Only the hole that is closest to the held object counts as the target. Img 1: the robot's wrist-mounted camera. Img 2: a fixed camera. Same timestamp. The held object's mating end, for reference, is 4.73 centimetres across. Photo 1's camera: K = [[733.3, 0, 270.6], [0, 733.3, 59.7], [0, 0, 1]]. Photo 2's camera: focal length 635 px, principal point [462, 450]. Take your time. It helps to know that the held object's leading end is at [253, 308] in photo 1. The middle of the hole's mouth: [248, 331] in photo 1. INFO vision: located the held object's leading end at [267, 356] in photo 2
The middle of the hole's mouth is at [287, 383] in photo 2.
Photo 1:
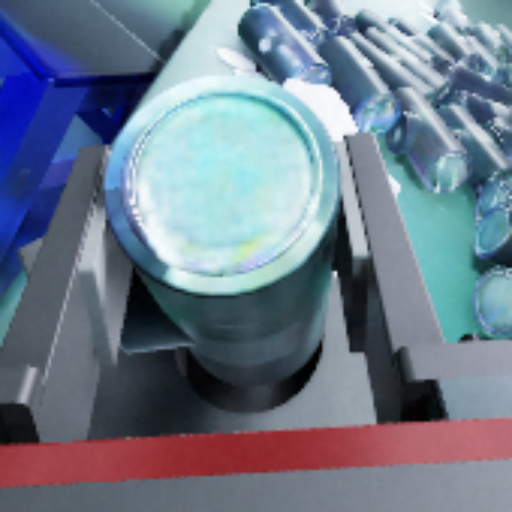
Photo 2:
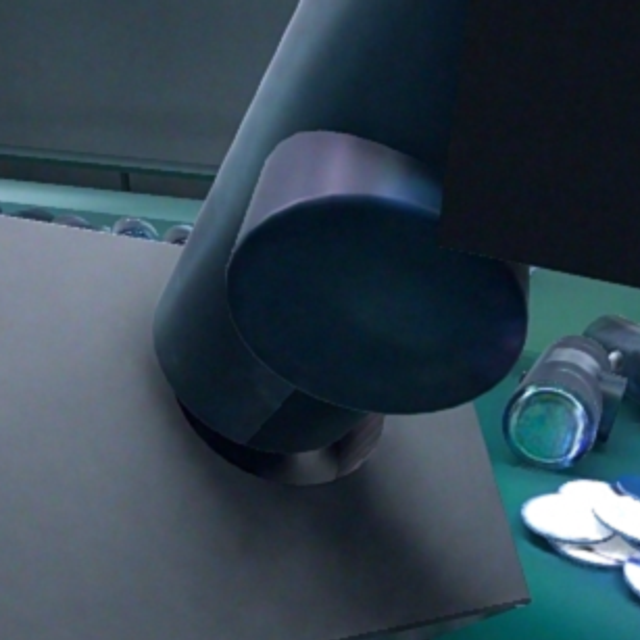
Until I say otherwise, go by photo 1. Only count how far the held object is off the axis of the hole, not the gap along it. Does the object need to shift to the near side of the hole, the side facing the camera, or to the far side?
near
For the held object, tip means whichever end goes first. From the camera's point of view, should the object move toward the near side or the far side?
Toward the near side.
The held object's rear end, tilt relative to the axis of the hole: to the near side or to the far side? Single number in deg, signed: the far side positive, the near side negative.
-3.5
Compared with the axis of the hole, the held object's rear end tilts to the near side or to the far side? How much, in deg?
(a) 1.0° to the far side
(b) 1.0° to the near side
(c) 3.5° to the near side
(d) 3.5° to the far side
c
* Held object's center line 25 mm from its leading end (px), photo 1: [248, 288]
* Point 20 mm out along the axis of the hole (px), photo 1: [243, 313]
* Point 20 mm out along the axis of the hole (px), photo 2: [322, 335]
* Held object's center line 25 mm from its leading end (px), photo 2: [318, 291]
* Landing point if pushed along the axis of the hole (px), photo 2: [263, 363]
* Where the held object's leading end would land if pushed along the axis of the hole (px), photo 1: [254, 311]
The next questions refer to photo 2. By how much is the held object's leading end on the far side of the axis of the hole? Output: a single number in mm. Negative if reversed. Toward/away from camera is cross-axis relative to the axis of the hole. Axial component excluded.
1
